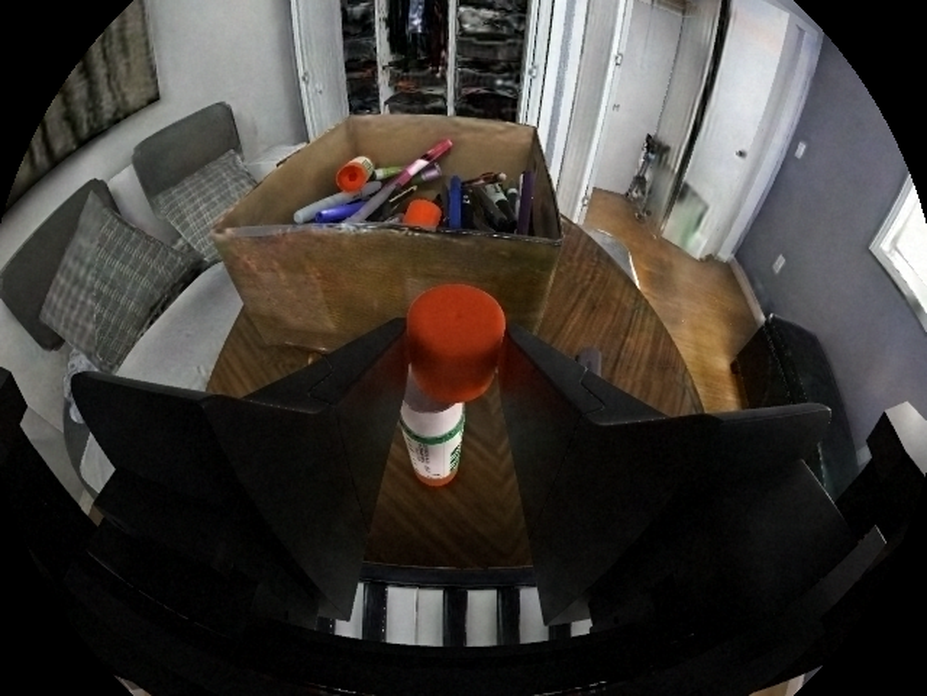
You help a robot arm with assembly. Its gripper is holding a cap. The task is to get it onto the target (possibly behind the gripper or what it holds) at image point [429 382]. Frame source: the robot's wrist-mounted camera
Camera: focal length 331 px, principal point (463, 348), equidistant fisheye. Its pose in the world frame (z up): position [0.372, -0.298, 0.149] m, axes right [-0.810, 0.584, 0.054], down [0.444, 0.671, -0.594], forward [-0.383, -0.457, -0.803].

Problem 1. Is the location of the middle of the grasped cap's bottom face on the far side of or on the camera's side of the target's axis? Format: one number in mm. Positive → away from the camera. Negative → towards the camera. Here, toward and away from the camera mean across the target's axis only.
1
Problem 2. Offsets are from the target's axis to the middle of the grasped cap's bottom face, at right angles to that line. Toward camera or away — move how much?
1 mm toward the camera.
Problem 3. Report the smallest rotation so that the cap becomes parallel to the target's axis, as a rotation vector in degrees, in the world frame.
[0, 1, 0]
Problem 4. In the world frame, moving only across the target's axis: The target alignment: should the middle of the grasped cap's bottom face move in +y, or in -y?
-y
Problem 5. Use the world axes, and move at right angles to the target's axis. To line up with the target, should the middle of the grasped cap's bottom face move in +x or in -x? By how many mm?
+x, 7 mm
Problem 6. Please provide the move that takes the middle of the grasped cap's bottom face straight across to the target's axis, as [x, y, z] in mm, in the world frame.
[6.7, -3.3, 0.0]
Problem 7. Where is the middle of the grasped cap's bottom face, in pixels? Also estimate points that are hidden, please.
(453, 366)
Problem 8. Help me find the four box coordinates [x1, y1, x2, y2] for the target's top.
[394, 353, 464, 413]
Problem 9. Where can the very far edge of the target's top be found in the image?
(430, 353)
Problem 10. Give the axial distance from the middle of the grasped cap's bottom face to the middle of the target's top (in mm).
8 mm
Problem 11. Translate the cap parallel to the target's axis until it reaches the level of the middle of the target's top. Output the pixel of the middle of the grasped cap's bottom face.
(452, 379)
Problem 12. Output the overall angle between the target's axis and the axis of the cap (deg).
1 degree
